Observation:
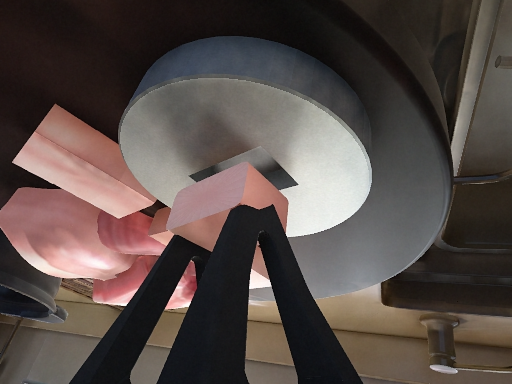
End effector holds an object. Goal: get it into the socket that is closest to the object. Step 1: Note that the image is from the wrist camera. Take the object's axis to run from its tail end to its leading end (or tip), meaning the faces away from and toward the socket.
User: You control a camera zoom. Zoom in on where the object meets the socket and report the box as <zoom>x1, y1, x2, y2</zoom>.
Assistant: <zoom>130, 80, 340, 290</zoom>
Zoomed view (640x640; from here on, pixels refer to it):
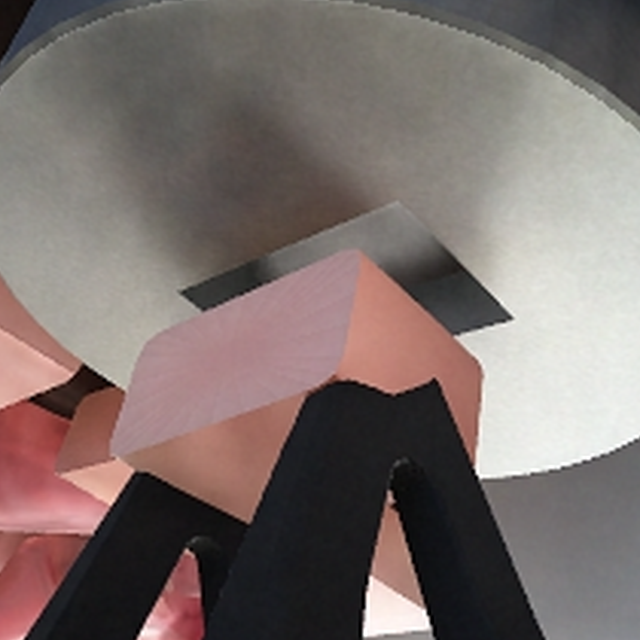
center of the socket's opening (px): [339, 303]
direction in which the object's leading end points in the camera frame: [0.13, -0.81, 0.58]
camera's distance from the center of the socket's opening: 14.3 cm
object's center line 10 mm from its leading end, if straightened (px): [291, 409]
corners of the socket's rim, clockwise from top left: [173, 288], [399, 200], [516, 319], [294, 382]

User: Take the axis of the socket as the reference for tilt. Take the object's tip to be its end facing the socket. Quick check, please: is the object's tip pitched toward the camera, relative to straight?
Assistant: No

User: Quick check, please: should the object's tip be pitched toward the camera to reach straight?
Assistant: Yes

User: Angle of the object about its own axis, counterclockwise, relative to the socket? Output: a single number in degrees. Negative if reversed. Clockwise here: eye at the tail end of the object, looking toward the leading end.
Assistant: 0

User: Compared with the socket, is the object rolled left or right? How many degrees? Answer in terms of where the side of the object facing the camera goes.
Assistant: 0 degrees

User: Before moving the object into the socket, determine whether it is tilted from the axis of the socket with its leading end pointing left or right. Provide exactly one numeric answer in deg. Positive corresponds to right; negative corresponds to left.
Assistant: -2

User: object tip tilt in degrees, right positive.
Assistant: -2
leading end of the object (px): [308, 344]
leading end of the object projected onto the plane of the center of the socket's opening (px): [320, 298]
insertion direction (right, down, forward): [0.17, -0.82, 0.55]
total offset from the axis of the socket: 2.7 mm
